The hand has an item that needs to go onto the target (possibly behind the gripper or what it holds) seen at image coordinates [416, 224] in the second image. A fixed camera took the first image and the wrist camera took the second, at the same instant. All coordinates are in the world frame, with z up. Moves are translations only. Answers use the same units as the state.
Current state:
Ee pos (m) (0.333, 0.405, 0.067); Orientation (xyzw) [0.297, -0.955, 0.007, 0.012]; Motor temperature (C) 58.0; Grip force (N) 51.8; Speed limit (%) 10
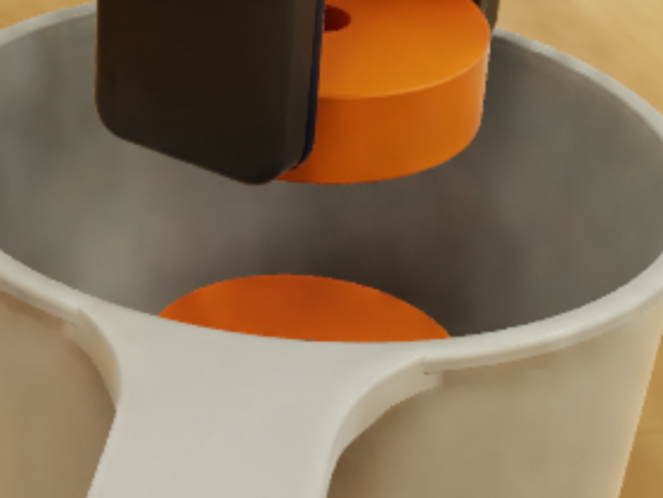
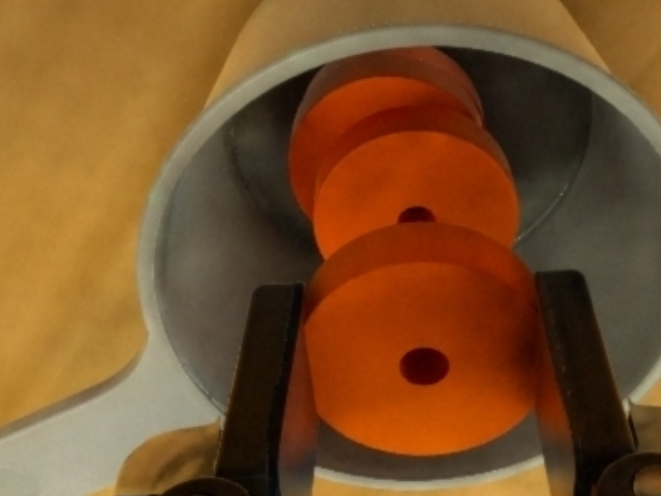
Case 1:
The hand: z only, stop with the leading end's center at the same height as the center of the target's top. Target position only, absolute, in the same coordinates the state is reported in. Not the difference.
(0.333, 0.405, 0.036)
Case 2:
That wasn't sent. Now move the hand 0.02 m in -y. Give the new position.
(0.333, 0.385, 0.067)
